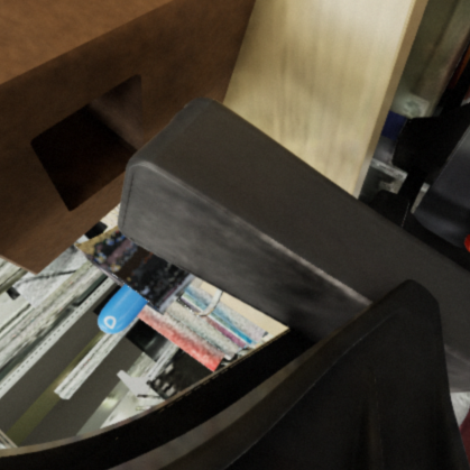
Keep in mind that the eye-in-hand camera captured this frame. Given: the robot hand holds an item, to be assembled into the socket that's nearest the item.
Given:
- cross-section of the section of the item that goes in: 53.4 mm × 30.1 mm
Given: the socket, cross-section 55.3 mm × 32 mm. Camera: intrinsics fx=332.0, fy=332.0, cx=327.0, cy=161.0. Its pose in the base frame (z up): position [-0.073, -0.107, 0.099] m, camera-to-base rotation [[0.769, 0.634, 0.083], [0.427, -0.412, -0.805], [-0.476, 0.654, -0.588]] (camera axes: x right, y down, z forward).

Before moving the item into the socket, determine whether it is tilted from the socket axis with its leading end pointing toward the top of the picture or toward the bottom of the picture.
Down
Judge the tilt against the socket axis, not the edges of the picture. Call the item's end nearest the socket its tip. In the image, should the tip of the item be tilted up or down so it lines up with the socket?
up
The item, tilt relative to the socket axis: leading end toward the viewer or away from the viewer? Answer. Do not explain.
Toward
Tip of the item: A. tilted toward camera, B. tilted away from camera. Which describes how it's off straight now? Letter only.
A
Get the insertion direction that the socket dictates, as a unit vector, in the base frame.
[-1.00, 0.00, 0.00]
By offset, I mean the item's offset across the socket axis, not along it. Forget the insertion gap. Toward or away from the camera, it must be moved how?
Away from the camera
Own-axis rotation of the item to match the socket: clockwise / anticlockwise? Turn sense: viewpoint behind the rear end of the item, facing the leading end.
Anticlockwise
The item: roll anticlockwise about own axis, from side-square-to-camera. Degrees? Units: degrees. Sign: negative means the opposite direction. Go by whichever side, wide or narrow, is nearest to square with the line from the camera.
-29
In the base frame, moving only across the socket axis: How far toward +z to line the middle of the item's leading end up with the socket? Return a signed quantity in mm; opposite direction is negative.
+5
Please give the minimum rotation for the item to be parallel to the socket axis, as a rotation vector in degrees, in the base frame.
[0, -7, 1]
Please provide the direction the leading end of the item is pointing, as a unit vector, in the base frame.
[-0.99, 0.02, 0.12]
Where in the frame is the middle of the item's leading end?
[150, 163]
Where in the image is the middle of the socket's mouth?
[101, 151]
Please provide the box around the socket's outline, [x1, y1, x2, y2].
[35, 74, 143, 209]
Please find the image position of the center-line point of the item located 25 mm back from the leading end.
[220, 206]
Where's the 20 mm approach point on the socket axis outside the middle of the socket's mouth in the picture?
[153, 191]
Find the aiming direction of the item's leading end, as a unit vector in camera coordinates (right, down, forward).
[-0.81, -0.56, -0.17]
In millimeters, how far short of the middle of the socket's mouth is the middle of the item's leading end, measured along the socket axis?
14 mm
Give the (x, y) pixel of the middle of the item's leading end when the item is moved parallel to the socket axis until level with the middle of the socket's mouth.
[112, 133]
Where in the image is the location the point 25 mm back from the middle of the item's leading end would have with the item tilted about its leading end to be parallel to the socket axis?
[214, 213]
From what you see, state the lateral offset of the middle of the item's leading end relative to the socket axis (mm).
8
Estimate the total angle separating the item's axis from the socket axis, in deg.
7
